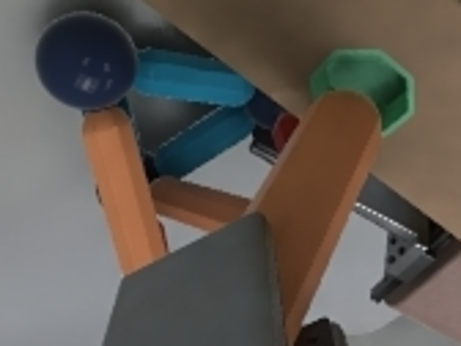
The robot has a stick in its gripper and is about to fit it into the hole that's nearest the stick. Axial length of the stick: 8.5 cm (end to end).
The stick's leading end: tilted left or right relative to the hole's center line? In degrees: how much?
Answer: 8° right
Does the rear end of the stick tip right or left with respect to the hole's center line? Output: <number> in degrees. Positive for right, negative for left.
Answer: -8
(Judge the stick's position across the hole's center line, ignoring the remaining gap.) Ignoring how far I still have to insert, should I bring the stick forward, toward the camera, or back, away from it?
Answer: I should bring it forward.
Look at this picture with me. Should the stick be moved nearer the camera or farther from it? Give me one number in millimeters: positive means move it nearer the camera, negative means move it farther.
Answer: +2.2 mm
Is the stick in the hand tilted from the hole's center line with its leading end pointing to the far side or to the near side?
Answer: near side
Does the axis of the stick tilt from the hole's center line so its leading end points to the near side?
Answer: yes
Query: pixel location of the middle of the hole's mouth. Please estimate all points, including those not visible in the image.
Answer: (361, 95)
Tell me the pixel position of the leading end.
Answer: (353, 107)
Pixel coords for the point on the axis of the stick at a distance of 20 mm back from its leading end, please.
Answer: (324, 163)
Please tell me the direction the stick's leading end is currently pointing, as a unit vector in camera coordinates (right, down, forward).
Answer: [0.36, -0.64, 0.68]
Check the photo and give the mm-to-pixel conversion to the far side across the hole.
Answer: 3.5
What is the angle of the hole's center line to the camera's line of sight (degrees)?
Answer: 35
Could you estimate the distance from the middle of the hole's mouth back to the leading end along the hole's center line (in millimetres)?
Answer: 2.7
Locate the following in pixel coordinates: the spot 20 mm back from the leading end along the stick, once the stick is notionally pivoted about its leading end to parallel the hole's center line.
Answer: (337, 162)
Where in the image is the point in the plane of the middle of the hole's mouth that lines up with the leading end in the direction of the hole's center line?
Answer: (355, 101)
